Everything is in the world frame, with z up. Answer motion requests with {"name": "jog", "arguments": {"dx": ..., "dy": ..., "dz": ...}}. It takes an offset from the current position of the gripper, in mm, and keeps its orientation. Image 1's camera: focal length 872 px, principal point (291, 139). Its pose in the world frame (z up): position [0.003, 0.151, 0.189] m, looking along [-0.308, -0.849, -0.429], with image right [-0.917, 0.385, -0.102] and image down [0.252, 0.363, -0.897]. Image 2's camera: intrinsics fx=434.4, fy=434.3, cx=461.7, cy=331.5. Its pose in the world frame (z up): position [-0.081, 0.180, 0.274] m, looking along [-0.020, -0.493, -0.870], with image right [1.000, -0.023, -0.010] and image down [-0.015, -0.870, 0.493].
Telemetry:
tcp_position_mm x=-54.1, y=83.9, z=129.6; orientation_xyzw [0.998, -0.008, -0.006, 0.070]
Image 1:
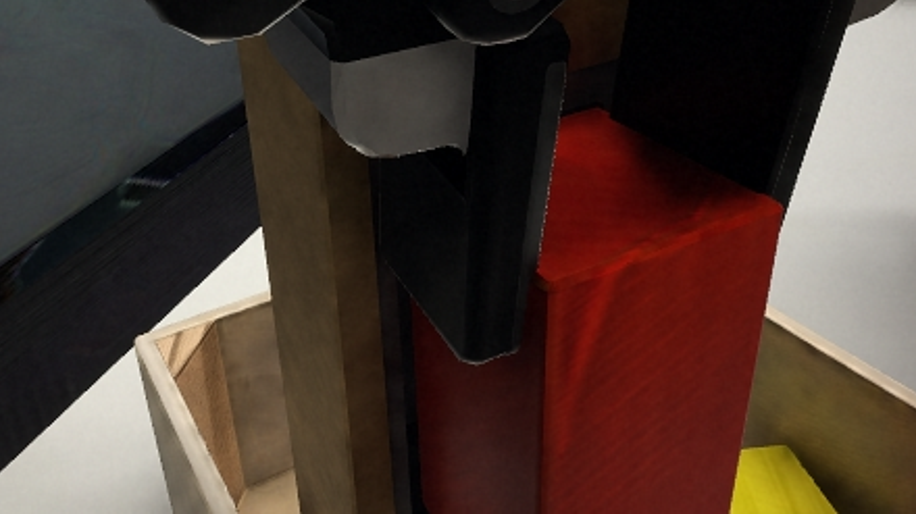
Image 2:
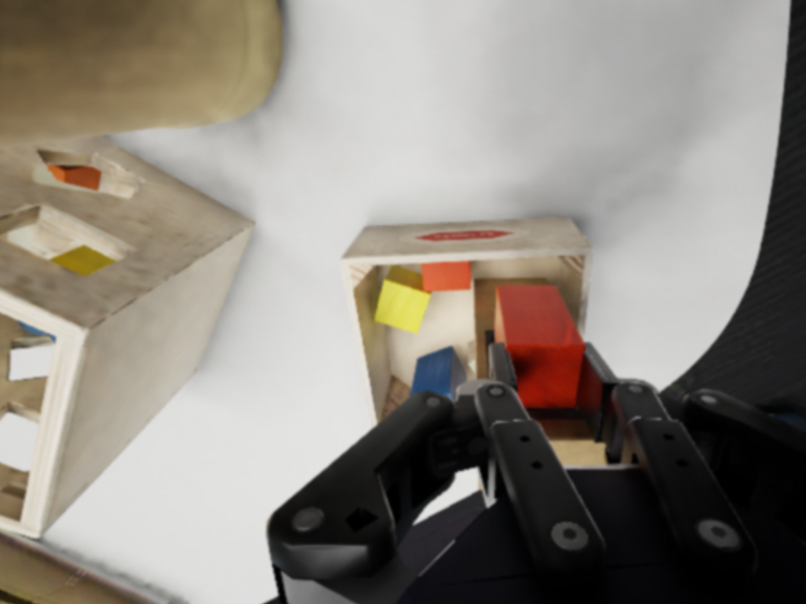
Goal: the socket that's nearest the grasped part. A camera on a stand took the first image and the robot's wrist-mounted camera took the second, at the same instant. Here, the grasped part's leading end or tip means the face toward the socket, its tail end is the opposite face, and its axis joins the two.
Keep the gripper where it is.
{"name": "jog", "arguments": {"dx": 0.0, "dy": 0.0, "dz": 0.0}}

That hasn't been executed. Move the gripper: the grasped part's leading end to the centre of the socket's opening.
{"name": "jog", "arguments": {"dx": -0.4, "dy": -0.7, "dz": -1.9}}
